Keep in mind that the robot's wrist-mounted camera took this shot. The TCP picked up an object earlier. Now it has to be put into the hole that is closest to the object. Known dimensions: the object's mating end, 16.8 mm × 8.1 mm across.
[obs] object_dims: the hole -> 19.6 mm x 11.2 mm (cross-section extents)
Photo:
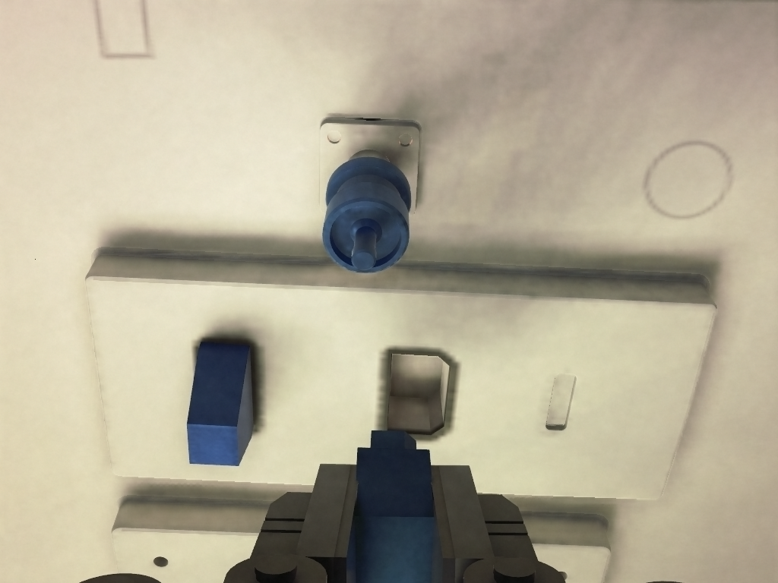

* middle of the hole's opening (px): [418, 395]
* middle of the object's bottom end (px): [393, 469]
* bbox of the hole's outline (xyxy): [388, 354, 449, 434]
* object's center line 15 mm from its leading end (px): [393, 525]
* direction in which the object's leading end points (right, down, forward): [0.00, -0.43, 0.90]
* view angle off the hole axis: 39 degrees
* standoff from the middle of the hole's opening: 21 mm
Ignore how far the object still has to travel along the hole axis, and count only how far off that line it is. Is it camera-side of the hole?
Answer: Yes.
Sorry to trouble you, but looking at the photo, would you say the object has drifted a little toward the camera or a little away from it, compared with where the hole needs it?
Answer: toward
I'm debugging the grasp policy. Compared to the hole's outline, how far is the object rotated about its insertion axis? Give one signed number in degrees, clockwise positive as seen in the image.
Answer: -3°
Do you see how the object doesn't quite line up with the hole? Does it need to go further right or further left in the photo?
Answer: It needs to go further right.
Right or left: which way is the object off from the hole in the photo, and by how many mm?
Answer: Left, 5 mm
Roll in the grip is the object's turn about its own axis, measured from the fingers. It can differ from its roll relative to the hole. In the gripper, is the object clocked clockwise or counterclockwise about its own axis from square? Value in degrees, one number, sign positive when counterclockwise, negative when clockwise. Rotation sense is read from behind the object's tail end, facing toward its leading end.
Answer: 0
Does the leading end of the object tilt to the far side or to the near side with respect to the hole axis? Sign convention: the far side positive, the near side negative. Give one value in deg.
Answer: +7
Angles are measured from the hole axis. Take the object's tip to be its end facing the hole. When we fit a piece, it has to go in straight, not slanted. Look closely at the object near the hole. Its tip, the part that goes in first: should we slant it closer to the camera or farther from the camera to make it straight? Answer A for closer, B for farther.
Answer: A
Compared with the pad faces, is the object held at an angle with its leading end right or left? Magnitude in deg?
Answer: 0 degrees
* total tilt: 7 degrees
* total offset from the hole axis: 5 mm
